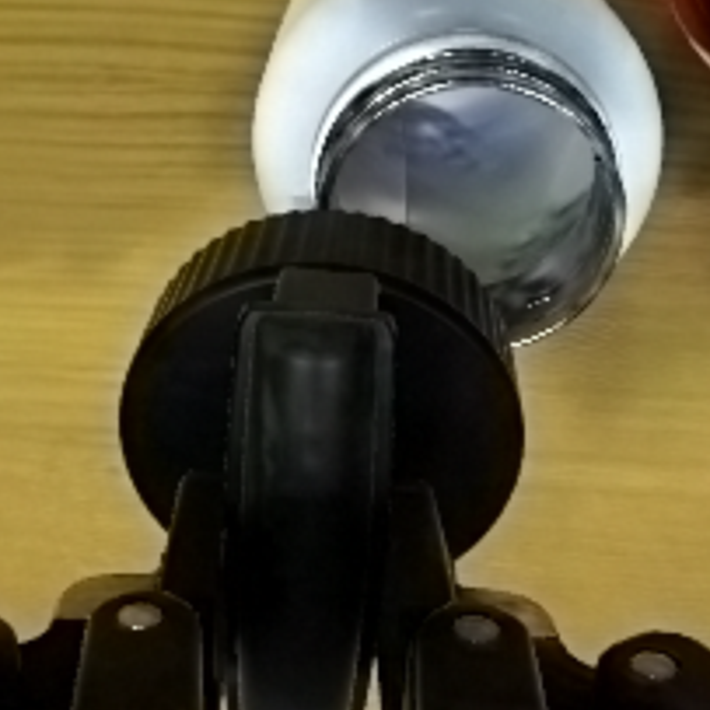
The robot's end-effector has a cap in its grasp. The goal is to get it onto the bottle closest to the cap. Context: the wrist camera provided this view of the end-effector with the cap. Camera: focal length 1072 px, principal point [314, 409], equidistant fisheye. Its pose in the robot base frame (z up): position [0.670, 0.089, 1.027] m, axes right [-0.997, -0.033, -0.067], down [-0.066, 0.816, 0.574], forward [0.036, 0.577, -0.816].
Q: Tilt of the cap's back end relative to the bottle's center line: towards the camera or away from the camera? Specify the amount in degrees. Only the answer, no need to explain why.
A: towards, 1.3°
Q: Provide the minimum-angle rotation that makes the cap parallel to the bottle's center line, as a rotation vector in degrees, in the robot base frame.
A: [-1, 0, 0]
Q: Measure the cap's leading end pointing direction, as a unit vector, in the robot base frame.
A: [-0.01, 0.02, -1.00]
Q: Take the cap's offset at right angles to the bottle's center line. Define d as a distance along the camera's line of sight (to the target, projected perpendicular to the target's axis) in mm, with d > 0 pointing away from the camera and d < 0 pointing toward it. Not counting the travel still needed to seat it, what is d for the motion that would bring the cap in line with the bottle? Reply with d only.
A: -20.9
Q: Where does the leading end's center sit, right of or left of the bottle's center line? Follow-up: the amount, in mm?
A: left, 27.0 mm
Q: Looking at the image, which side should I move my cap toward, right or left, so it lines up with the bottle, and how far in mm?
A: Right, 27.0 mm
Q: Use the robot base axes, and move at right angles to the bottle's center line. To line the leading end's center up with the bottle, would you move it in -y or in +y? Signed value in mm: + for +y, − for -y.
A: -23.0
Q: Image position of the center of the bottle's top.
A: [473, 226]
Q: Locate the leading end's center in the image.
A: [327, 378]
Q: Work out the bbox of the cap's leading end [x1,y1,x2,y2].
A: [145, 207, 513, 521]
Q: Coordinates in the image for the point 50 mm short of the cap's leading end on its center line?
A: [306, 562]
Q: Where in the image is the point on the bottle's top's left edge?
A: [316, 227]
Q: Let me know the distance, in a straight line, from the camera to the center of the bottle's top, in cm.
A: 20.3 cm
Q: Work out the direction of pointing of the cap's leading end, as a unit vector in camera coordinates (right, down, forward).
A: [0.07, -0.56, 0.83]
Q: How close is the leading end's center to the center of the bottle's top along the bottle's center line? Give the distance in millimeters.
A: 20.1 mm
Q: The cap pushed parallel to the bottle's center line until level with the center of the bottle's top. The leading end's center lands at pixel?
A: [333, 322]
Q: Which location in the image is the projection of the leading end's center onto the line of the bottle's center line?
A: [480, 276]
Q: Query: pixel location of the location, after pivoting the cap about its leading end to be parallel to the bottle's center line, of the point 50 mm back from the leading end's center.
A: [308, 568]
